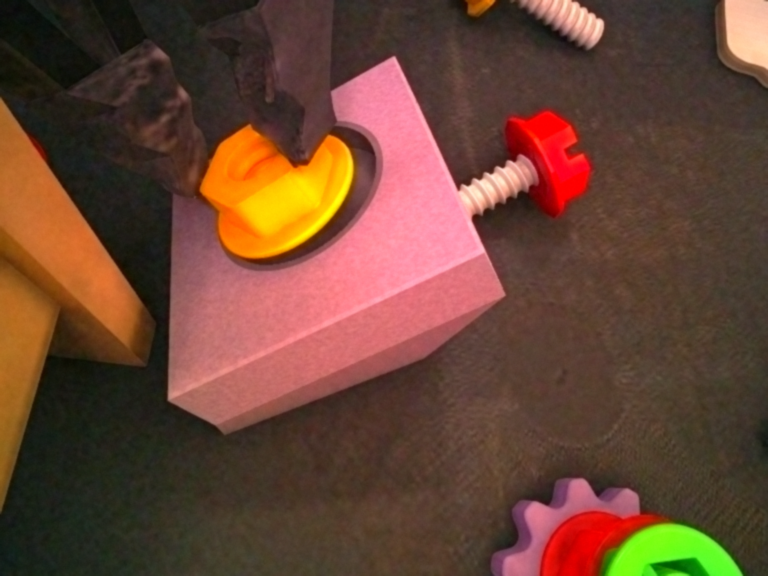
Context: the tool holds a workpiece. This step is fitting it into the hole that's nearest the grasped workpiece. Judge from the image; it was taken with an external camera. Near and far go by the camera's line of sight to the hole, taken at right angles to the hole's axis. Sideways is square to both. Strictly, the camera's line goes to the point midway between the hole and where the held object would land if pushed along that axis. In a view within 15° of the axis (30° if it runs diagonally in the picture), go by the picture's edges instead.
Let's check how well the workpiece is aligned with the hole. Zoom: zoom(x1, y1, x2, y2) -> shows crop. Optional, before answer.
zoom(120, 50, 420, 350)
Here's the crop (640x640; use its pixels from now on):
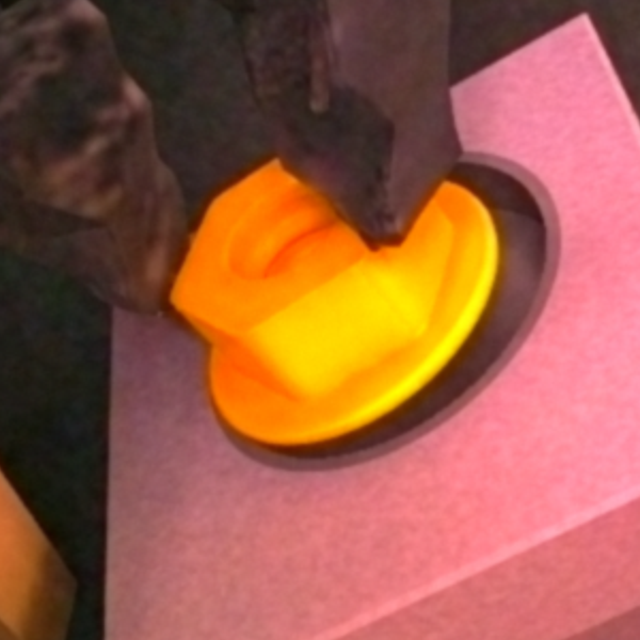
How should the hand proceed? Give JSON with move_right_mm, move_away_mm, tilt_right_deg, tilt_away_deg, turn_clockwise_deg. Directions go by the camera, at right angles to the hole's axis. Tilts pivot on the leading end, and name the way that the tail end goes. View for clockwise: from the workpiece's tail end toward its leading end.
{"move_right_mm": 2.6, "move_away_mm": 3.3, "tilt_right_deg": 0, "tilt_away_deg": -2, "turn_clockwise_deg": 0}
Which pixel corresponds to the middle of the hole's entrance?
(377, 301)
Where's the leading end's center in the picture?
(354, 311)
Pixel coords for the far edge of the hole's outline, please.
(310, 222)
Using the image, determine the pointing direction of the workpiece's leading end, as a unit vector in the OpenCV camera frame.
[0.42, 0.52, 0.74]
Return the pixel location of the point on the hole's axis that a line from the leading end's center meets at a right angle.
(361, 281)
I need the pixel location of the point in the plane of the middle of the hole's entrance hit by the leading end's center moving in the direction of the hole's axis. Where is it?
(371, 331)
